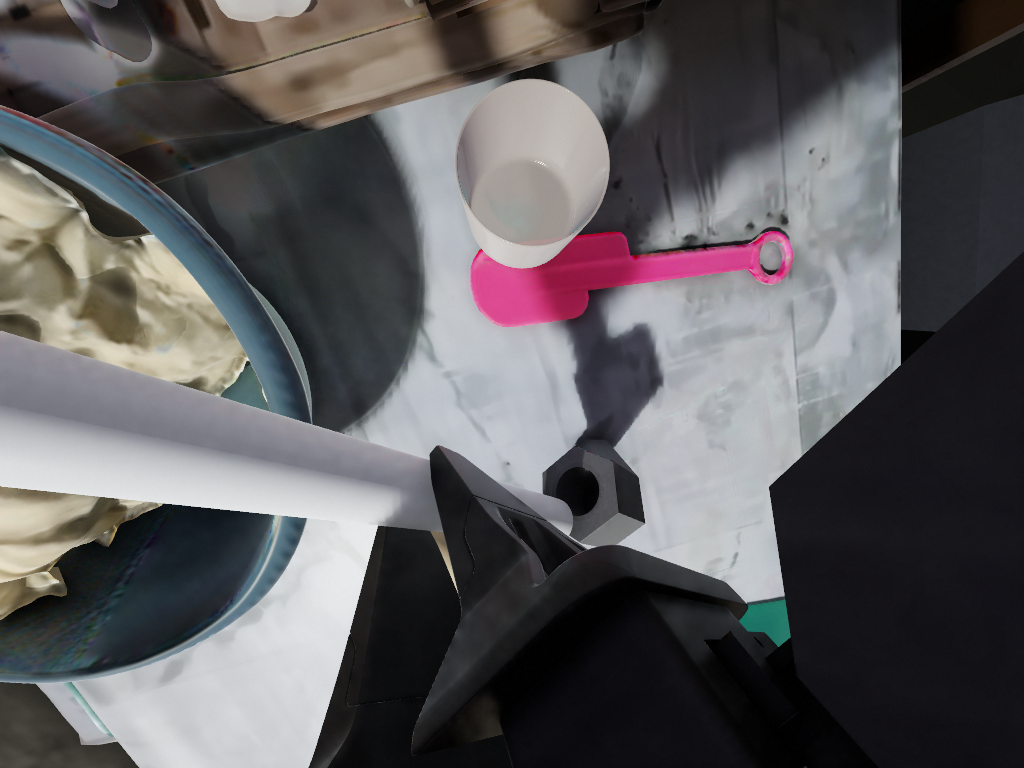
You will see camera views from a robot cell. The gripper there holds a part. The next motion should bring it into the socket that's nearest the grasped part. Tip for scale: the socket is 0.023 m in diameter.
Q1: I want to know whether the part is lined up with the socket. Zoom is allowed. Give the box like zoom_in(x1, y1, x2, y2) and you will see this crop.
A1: zoom_in(440, 420, 660, 640)
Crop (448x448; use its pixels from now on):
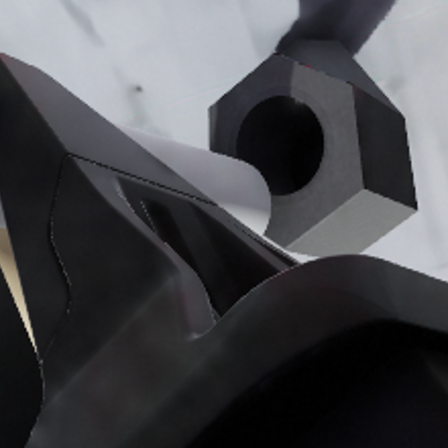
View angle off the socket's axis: 29 degrees
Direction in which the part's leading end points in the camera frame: [0.58, 0.39, 0.72]
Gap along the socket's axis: 3.2 mm
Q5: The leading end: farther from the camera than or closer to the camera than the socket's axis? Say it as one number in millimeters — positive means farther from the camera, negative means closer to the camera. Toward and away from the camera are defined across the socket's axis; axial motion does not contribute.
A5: 5.6
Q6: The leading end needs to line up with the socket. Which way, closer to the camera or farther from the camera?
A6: Closer
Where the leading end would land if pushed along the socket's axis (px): (239, 206)
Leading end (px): (232, 204)
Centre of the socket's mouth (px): (278, 144)
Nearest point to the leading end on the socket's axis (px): (272, 141)
